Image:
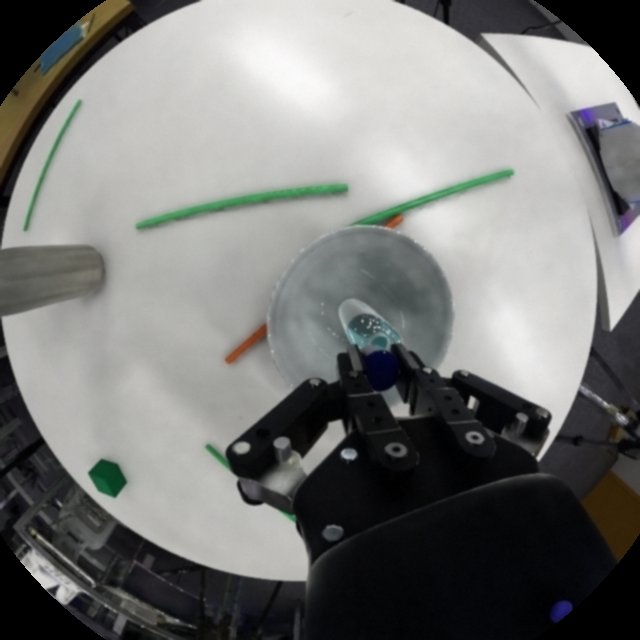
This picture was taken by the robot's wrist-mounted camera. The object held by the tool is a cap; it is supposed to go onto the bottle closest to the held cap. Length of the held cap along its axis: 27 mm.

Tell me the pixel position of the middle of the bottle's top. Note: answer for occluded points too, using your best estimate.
(378, 342)
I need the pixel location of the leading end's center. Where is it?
(371, 362)
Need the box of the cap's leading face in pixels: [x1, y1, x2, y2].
[353, 344, 388, 379]
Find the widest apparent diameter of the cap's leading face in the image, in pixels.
36
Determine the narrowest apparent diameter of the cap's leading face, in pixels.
34
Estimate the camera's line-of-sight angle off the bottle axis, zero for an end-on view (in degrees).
21
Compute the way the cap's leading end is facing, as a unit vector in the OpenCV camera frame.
[-0.01, -0.05, 1.00]
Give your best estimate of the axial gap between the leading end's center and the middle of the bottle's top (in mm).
19
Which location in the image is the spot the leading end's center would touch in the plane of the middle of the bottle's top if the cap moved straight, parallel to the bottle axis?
(366, 352)
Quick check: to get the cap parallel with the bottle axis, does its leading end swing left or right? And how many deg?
0°
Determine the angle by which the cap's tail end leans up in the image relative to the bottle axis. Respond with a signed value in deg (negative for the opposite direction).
9
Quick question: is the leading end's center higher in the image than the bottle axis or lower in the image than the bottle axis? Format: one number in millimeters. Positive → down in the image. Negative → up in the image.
8
